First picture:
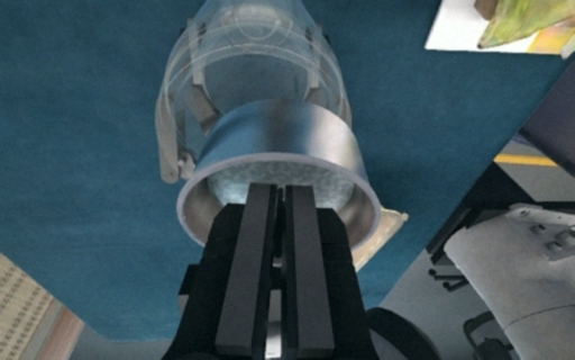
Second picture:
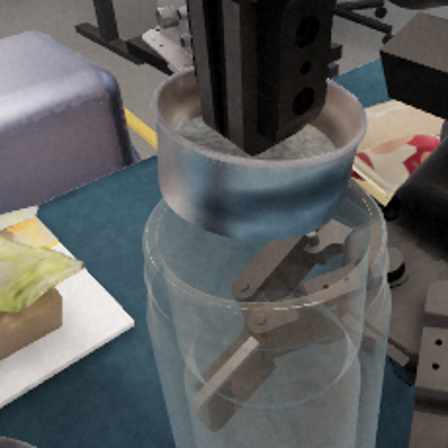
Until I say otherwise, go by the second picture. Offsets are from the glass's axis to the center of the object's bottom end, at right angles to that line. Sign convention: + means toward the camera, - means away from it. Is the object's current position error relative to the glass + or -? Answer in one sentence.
The error is -.
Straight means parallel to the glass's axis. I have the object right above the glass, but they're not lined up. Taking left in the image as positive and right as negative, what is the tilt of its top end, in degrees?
-8°
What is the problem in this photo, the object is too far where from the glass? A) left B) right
A
